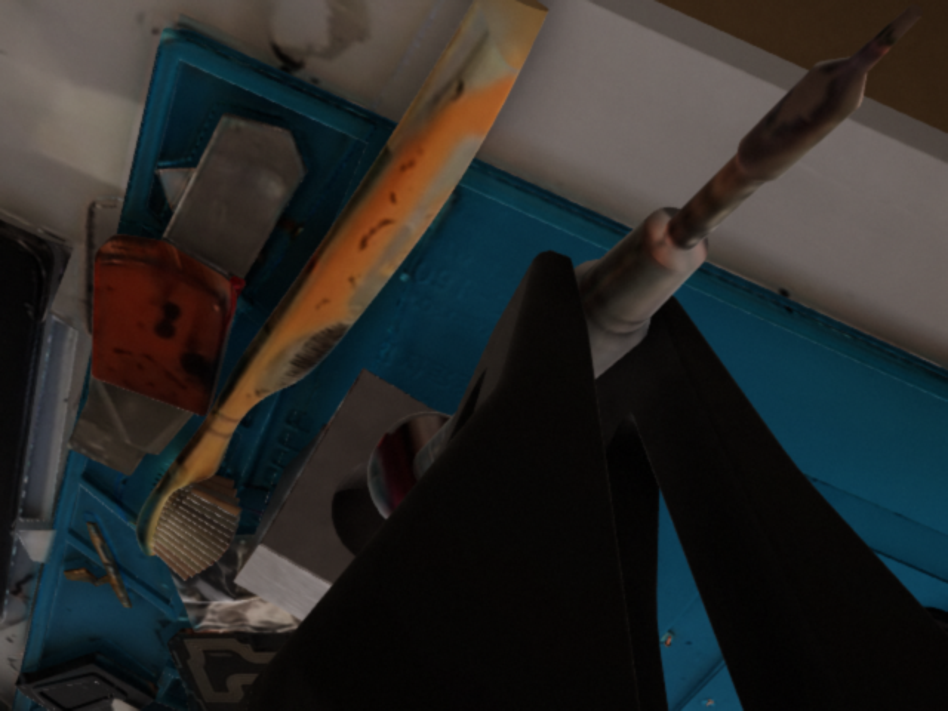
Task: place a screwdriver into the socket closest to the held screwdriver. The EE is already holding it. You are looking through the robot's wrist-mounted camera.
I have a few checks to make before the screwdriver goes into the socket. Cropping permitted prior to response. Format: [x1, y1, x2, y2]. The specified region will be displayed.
[190, 360, 520, 690]
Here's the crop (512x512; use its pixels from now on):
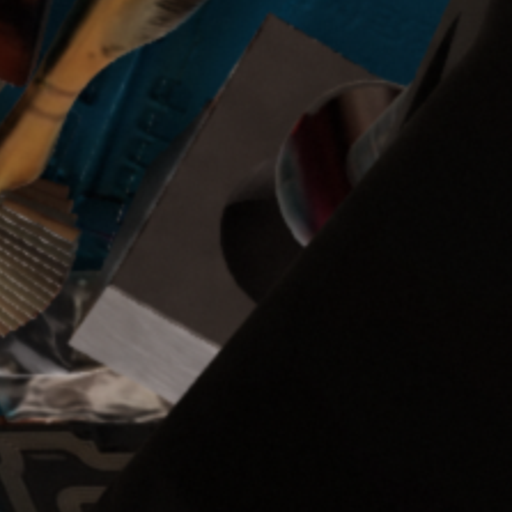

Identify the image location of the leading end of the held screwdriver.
(364, 184)

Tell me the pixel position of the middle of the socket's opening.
(303, 234)

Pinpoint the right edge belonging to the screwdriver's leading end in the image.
(452, 191)

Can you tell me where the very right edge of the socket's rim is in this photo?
(385, 239)

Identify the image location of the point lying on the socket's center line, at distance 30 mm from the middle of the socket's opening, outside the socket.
(358, 185)

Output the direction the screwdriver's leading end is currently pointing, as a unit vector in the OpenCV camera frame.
[-0.29, 0.34, 0.89]

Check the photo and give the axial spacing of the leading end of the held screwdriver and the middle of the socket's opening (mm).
52 mm

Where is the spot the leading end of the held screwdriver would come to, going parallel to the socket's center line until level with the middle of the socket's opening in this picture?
(267, 270)

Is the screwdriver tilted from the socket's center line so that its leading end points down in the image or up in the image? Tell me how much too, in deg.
down, 1.1°

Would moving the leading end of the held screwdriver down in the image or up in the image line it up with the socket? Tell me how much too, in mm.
up, 5 mm
